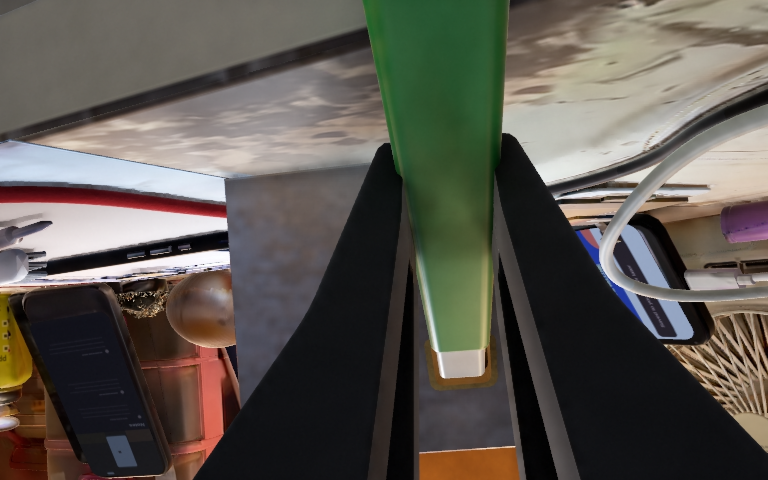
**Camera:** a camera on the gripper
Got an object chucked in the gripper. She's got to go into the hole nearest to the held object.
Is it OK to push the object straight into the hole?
No. Swing the object's back end 26° down in the image, pivoting on its leading end. Then slide it straight in.
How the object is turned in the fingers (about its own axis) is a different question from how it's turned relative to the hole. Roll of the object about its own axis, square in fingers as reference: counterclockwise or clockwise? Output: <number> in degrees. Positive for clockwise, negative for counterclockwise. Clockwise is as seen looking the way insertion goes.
-1
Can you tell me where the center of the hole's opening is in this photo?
[461, 362]
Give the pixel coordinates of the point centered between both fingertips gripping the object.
[447, 168]
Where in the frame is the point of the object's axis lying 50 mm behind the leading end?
[453, 251]
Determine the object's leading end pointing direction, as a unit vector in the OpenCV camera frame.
[0.12, 0.50, 0.86]
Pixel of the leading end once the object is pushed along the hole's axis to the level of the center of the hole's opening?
[461, 362]
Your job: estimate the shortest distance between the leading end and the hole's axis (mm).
0.1 mm
